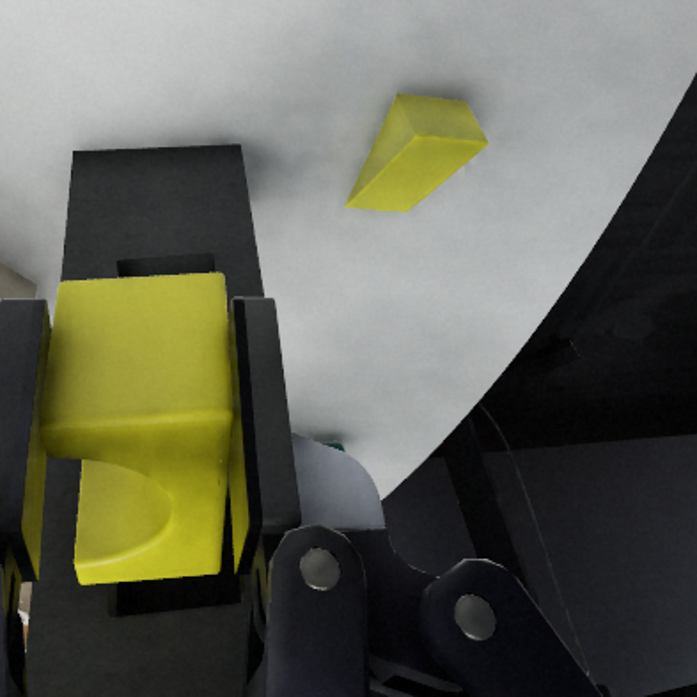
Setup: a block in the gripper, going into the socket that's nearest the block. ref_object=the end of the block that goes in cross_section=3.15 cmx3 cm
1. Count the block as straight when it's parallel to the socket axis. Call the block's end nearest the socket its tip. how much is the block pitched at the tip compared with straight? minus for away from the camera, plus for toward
+2°

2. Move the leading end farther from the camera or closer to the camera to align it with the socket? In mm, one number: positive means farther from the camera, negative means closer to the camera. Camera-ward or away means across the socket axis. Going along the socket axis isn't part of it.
0.6

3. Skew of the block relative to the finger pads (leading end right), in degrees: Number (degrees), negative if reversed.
4

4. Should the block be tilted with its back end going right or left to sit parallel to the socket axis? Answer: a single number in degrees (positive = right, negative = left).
-1

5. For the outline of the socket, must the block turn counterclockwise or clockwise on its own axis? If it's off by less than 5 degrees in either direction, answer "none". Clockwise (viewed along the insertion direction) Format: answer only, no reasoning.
none

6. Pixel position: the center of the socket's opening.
(175, 537)

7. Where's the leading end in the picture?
(151, 509)

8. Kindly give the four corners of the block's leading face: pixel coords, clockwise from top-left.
(88, 449), (214, 443), (222, 577), (78, 586)

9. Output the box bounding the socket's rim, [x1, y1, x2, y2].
[107, 468, 248, 617]

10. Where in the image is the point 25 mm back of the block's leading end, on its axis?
(146, 451)

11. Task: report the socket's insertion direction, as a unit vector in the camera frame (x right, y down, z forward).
[-0.02, 0.69, 0.72]

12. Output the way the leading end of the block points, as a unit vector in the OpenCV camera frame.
[-0.03, 0.71, 0.70]

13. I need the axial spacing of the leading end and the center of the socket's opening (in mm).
19.0

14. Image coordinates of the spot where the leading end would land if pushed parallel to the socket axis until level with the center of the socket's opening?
(156, 543)

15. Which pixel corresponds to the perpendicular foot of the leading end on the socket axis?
(172, 503)
